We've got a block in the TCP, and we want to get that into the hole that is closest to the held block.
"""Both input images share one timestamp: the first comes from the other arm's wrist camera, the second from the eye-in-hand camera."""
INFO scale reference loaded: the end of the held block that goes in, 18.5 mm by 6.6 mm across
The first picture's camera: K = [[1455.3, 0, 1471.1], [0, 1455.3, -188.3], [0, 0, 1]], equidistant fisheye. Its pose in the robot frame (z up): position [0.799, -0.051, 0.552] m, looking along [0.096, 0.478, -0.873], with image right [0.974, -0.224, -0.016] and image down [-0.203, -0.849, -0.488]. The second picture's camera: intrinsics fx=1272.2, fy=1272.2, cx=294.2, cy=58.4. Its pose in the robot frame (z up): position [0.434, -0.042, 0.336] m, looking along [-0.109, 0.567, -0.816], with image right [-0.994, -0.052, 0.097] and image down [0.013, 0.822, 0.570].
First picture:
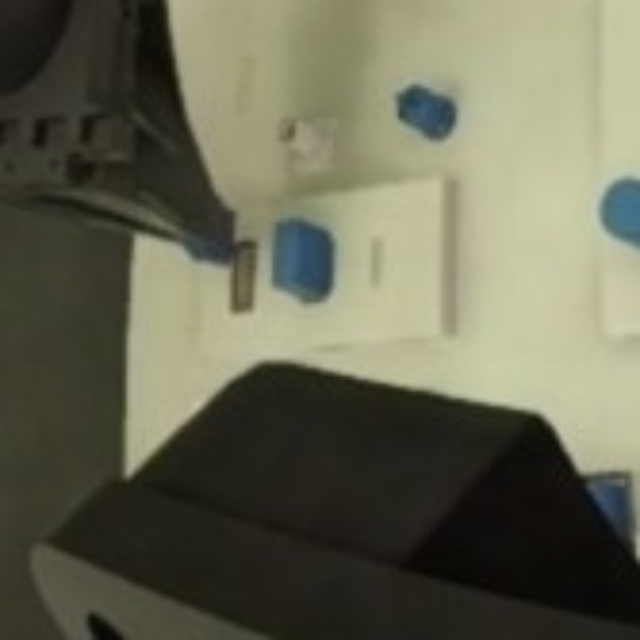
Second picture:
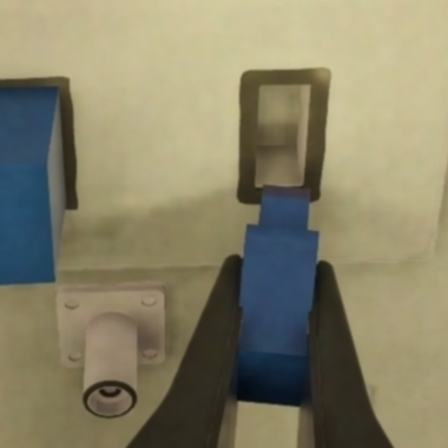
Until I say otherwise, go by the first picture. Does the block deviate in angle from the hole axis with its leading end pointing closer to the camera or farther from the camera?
Farther
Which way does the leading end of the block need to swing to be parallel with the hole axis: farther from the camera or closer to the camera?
Closer
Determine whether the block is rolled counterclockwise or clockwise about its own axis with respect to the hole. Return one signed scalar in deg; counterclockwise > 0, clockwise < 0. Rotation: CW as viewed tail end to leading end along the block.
-2
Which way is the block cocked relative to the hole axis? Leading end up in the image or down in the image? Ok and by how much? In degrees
Down, 4°
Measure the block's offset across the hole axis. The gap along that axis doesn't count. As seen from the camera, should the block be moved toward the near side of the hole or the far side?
near
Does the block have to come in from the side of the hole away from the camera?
Yes
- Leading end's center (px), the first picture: [226, 239]
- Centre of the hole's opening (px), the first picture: [243, 276]
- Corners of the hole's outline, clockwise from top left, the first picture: [237, 248], [251, 246], [249, 304], [234, 305]
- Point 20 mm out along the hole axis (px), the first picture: [202, 260]
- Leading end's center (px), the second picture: [281, 235]
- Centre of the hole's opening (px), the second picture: [282, 139]
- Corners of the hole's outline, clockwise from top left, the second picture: [258, 84], [312, 83], [304, 190], [253, 191]
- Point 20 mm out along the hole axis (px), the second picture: [296, 234]
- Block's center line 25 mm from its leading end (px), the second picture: [268, 373]
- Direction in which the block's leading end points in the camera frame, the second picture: [0.06, -0.58, 0.81]
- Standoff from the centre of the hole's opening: 9 mm
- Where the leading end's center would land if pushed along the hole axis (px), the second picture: [276, 191]
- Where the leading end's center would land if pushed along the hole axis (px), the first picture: [245, 247]
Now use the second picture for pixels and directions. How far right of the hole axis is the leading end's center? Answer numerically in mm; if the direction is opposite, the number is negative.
-2
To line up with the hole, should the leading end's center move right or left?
Right
